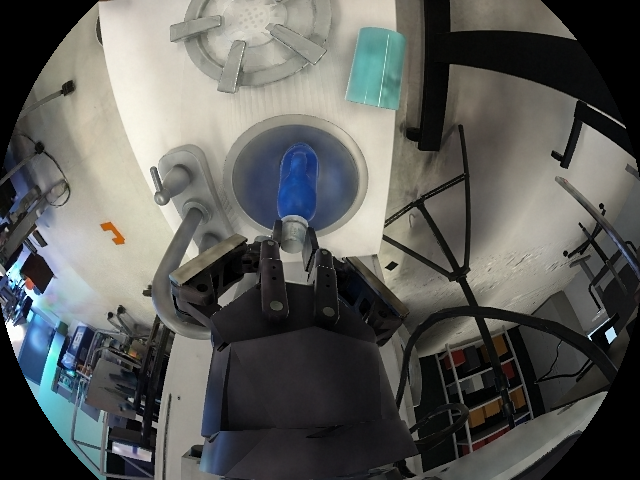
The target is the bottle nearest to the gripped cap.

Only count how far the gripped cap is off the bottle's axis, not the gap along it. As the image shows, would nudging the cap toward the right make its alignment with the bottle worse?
No
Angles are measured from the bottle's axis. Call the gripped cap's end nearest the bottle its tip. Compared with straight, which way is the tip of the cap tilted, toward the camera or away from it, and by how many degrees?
Toward the camera, 7°
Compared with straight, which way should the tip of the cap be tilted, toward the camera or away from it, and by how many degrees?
Away from the camera, 7°
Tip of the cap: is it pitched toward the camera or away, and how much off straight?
Toward, 7°
